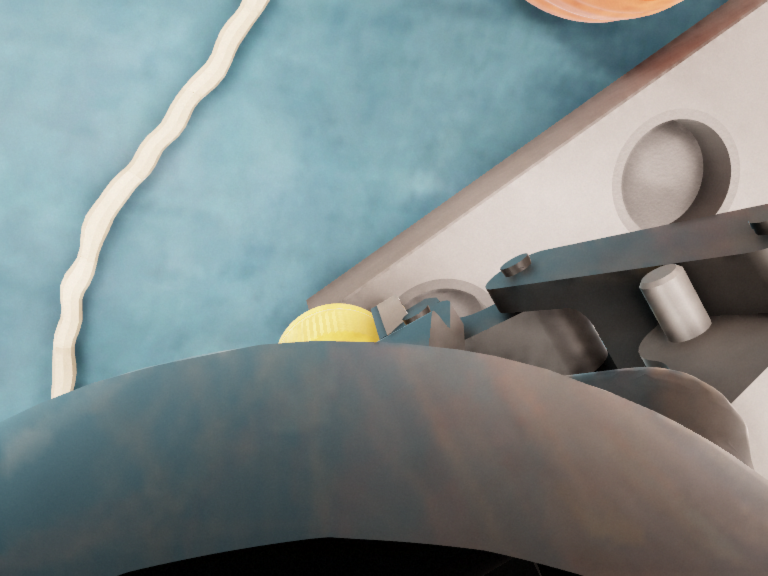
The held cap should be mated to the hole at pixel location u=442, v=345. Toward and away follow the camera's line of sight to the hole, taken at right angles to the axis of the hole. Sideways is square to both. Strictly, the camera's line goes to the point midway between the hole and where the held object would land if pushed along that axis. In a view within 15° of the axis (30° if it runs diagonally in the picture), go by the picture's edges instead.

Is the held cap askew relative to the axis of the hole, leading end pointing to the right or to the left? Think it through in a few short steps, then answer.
Leading end at (337, 362)
10 mm back along its center line: (339, 379)
If it were straight, that would be at (342, 378)
The difference has a component of 2.5 px to the left
At about 4.52 px/mm, that's 2.5 / 4.52 = 0.6 mm
Its back end leans asin(0.6 / 10) = 3° that way, so its leading end points to the right
Answer: Right
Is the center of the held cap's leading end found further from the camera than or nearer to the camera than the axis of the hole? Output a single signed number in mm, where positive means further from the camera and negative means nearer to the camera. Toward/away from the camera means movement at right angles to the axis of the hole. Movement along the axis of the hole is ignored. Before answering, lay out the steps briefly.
Leading end at (337, 362), hole at (442, 345)
Gap along the axis ≈ 9.6 mm
Pushed straight in, it lands at (332, 349)
Its miss has a component of 50.1 px nearer to the camera
Scale that way ≈ 3.72 px/mm
Offset = 50.1 / 3.72 = 13.5 mm
Answer: -13.5
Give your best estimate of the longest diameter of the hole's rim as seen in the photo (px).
119
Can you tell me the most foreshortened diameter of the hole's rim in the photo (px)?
108
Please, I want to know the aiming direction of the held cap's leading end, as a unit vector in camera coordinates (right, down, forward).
[-0.12, -0.26, 0.96]
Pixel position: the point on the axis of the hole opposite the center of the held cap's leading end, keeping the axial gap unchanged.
(452, 358)
